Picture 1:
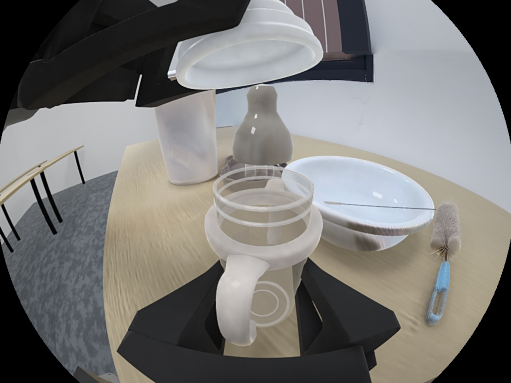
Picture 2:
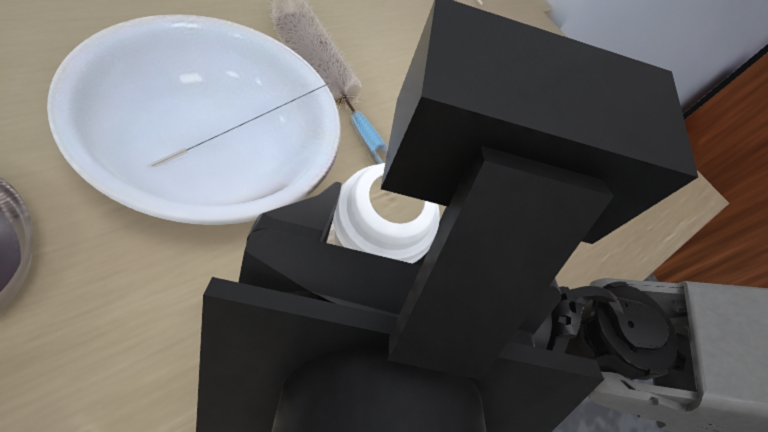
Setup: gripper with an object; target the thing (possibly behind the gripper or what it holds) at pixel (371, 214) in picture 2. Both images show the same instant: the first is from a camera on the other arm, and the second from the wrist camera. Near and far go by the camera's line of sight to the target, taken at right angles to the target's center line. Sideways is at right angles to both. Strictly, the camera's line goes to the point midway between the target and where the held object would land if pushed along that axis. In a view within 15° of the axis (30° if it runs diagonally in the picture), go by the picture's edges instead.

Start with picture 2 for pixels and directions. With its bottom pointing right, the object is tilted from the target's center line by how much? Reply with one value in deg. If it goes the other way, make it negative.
1
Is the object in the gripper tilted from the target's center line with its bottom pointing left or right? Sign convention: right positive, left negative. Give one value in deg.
1
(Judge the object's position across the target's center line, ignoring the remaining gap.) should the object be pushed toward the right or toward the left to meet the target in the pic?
toward the left
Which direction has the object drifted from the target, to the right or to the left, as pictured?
It has drifted to the right.
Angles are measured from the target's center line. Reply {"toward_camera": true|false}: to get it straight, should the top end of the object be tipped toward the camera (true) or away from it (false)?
{"toward_camera": false}
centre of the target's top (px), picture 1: (262, 85)
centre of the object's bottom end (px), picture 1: (250, 69)
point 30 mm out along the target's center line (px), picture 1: (260, 19)
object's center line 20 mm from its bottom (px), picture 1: (241, 25)
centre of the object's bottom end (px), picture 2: (385, 217)
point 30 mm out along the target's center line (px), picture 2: (391, 179)
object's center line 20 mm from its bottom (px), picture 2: (395, 200)
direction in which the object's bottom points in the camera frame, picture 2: [-0.22, 0.39, 0.89]
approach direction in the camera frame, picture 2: [-0.32, 0.52, 0.80]
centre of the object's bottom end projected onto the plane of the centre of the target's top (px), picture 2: (381, 223)
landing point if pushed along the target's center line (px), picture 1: (251, 83)
